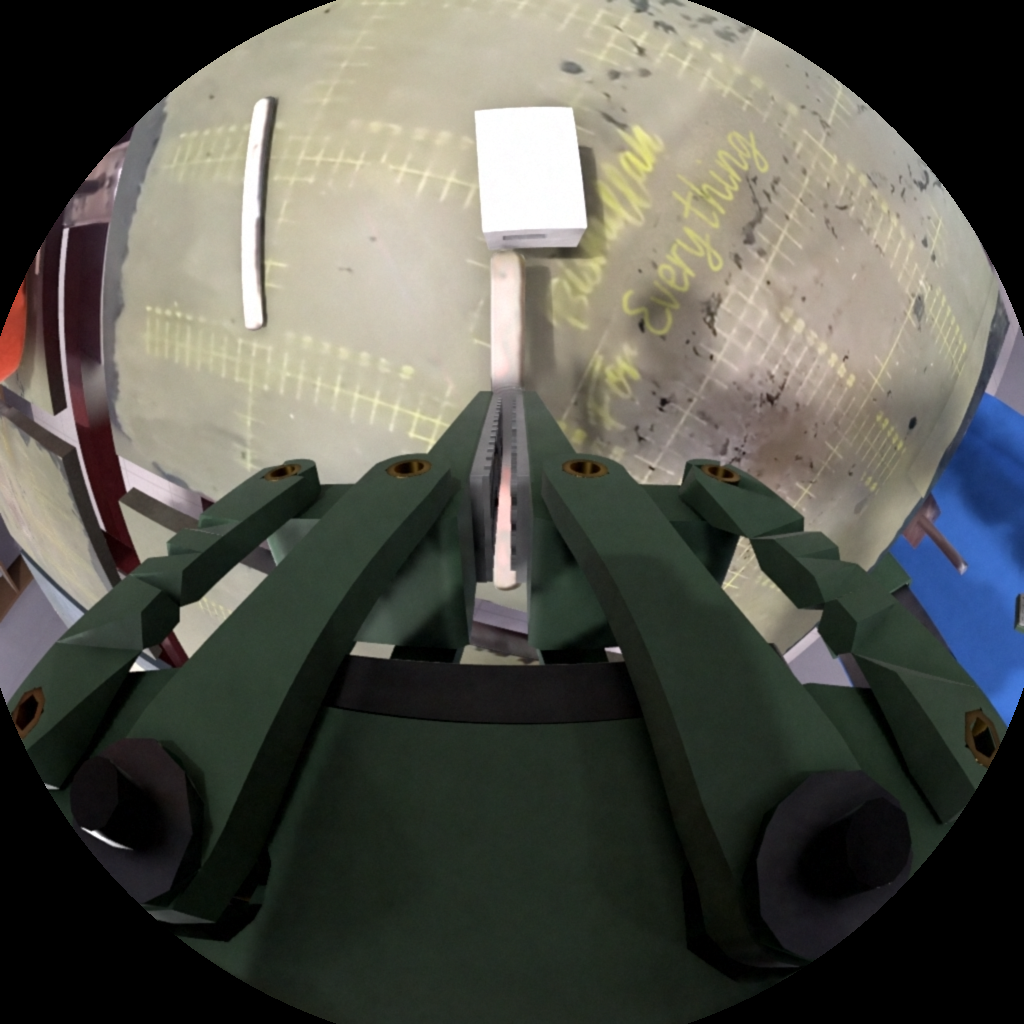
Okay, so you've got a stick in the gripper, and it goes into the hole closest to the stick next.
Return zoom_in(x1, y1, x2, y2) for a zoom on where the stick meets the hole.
zoom_in(410, 170, 600, 360)
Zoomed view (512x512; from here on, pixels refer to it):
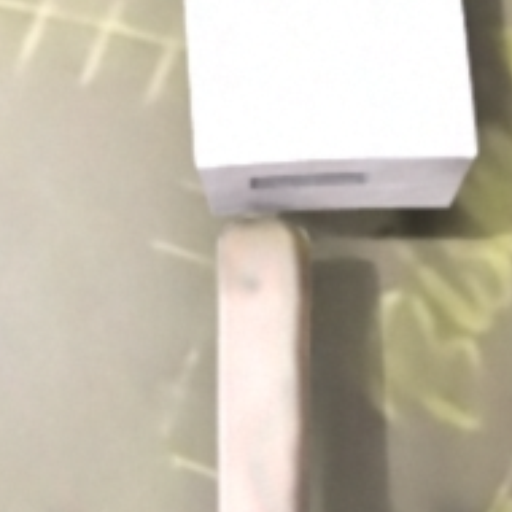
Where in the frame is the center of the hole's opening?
(309, 180)
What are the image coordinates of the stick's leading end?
(264, 217)
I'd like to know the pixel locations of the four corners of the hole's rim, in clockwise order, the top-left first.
(248, 177), (371, 171), (368, 184), (250, 189)
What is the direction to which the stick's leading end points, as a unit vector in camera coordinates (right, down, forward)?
[0.00, -0.92, -0.40]
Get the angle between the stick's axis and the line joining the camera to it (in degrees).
73
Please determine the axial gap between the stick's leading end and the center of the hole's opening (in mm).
2
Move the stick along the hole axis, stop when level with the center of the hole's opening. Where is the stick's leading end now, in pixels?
(263, 201)
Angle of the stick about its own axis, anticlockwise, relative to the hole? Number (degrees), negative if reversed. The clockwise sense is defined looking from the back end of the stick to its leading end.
-10
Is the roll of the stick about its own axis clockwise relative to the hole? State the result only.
yes
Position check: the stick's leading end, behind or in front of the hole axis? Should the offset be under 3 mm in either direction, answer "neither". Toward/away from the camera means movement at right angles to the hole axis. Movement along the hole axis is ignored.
behind
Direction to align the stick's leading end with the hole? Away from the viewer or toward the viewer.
toward
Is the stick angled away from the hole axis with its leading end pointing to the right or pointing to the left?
right
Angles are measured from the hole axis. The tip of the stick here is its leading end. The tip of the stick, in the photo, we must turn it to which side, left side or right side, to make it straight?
left
